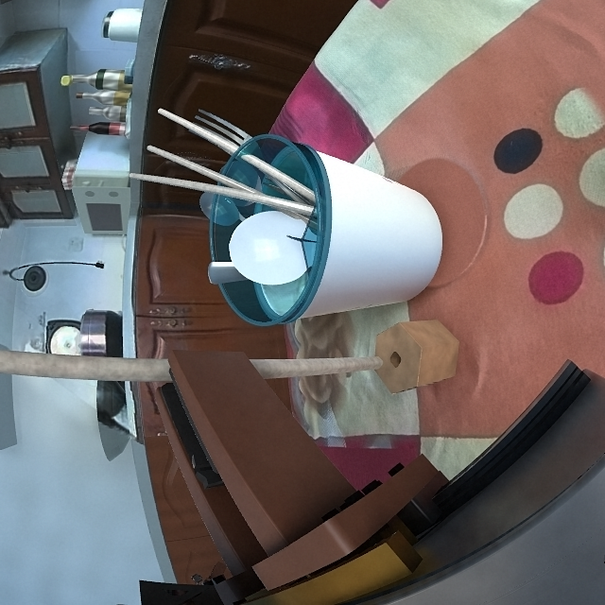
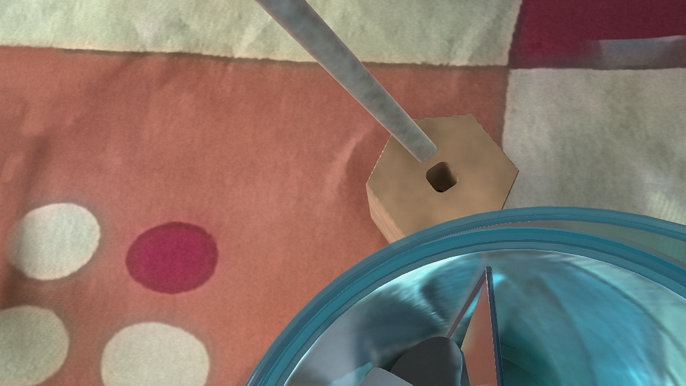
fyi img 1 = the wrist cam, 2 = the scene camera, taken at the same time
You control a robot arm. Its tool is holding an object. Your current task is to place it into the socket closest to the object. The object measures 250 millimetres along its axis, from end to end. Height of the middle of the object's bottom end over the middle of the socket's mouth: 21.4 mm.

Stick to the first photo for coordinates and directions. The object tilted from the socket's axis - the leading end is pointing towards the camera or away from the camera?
Away
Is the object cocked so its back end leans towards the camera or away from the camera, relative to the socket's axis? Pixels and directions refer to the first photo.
Towards
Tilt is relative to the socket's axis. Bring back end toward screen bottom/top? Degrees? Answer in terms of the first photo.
Toward screen bottom, 2.0°
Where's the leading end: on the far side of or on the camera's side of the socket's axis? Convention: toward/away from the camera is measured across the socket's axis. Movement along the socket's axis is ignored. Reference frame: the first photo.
Camera's side
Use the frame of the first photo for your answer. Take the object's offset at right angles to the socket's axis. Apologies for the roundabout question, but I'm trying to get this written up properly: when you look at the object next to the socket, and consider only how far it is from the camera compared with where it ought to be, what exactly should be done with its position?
Move it farther from the camera
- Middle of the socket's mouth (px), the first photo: [395, 359]
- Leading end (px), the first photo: [378, 362]
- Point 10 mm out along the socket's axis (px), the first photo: [384, 361]
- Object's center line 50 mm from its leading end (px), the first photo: [329, 366]
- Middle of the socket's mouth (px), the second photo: [442, 176]
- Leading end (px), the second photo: [425, 151]
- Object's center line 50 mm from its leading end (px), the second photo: [355, 78]
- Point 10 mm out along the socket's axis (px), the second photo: [444, 166]
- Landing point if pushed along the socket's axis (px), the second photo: [422, 175]
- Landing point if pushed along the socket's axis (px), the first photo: [402, 358]
